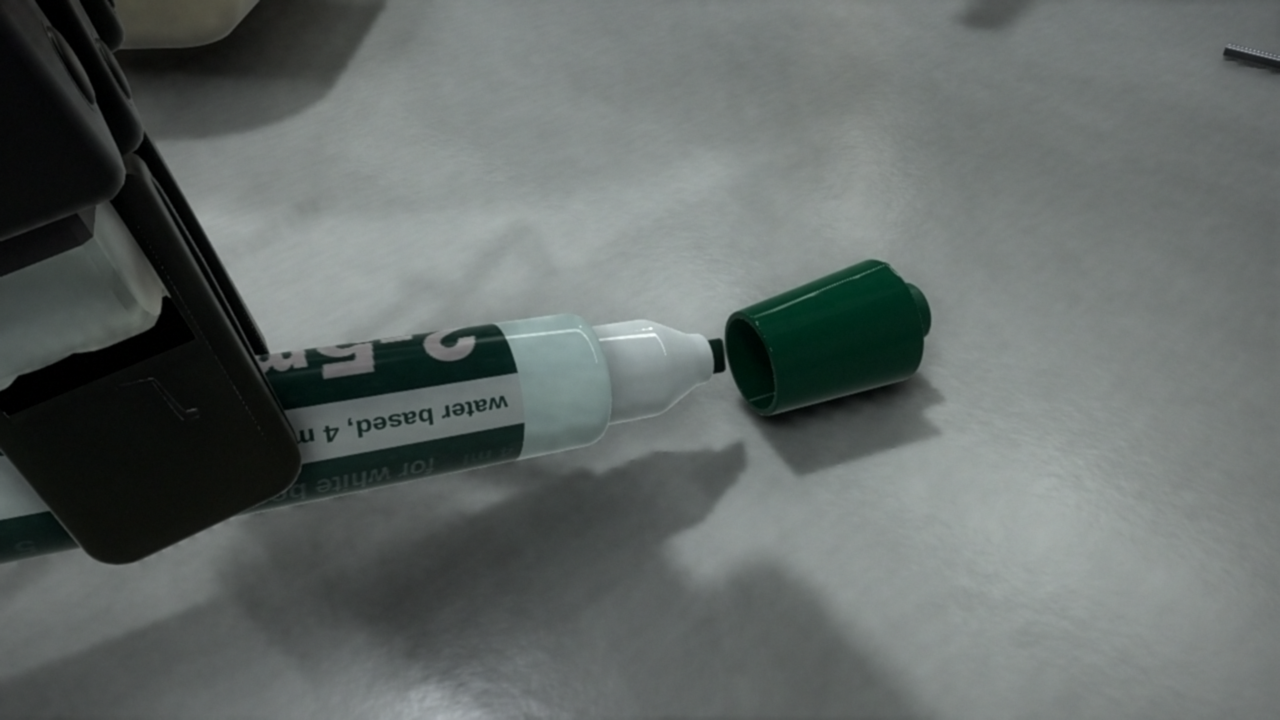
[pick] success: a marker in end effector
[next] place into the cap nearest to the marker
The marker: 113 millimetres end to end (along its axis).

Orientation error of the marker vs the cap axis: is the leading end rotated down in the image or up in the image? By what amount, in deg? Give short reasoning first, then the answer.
Leading end at [728, 353]
50 mm back along its center line: [366, 414]
If it were straight, that would be at [374, 466]
The difference has a component of 51.0 px up in the image
At about 8.19 px/mm, that's 51.0 / 8.19 = 6.2 mm
Its rear end leans asin(6.2 / 50) = 7° that way, so its leading end points down in the image
So: 7 degrees down

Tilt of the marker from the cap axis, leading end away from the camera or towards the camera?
Away

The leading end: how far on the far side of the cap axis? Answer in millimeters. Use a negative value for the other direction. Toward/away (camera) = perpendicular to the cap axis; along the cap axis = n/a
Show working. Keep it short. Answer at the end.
Leading end at [728, 353], cap at [749, 364]
Gap along the axis ≈ 3.1 mm
Pushed straight in, it lands at [747, 346]
Its miss has a component of 3.1 px towards the camera
Scale that way ≈ 2.9 px/mm
Offset = 3.1 / 2.9 = 1.1 mm
So: -1.1
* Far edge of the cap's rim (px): [732, 369]
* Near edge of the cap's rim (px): [769, 358]
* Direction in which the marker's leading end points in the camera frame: [0.90, -0.15, 0.40]
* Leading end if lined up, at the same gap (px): [730, 370]
